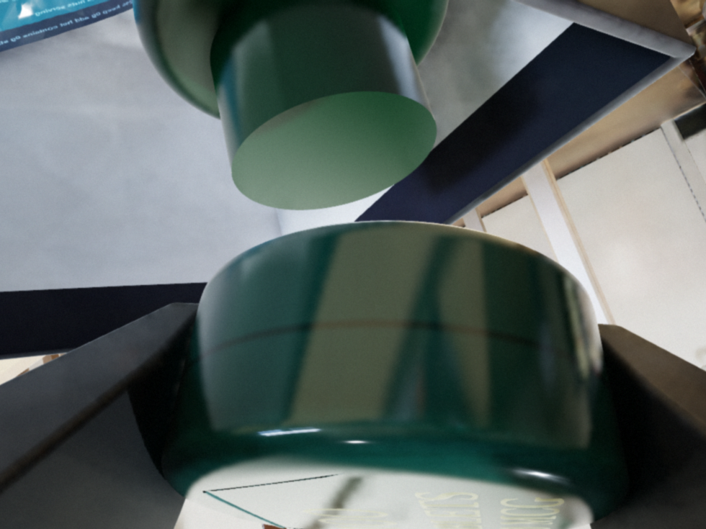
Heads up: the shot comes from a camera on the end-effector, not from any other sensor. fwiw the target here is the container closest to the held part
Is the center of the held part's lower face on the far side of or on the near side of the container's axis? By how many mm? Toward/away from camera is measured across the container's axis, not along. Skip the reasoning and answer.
near side, 16.0 mm
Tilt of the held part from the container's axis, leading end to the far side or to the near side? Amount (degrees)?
far side, 15°
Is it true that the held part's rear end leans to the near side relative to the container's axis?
yes
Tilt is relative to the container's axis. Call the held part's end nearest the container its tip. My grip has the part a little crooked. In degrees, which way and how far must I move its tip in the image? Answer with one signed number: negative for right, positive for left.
15°
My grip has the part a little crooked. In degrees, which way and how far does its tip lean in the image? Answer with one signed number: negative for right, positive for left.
-15°
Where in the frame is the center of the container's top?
(336, 160)
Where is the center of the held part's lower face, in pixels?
(392, 329)
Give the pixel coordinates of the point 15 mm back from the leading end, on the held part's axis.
(388, 478)
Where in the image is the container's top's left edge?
(235, 187)
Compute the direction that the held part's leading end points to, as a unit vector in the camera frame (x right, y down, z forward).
[0.05, -0.85, 0.52]
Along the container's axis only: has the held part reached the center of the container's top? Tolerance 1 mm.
no
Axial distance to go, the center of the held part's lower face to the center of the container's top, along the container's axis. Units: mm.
30.5 mm
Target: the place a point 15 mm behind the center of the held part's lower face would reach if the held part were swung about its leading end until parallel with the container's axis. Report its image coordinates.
(431, 476)
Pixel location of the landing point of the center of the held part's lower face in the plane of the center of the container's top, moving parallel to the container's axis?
(328, 93)
